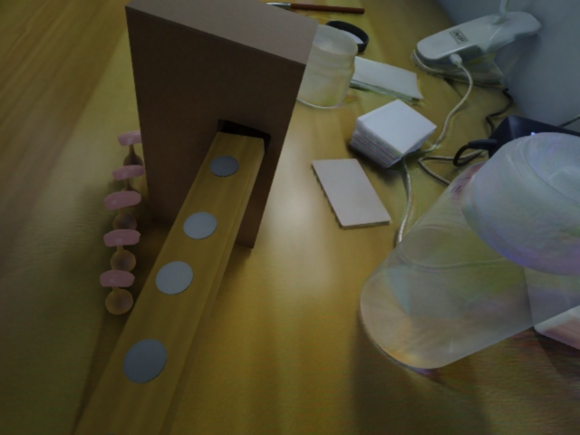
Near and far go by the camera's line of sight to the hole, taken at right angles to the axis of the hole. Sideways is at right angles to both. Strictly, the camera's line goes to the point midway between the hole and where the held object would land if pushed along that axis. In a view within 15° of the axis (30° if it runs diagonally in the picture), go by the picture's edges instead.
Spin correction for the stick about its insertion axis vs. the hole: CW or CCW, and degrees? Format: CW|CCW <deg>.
CW 12
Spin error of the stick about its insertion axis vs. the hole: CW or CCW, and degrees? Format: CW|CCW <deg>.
CCW 12
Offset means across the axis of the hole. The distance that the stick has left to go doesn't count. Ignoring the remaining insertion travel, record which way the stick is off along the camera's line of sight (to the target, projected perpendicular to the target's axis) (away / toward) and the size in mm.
Toward, 2 mm
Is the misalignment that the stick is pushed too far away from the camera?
No
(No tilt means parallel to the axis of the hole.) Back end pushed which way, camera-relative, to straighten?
Toward the camera.
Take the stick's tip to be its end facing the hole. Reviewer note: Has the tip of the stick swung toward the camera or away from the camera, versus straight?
The tip has swung 4° toward the camera.
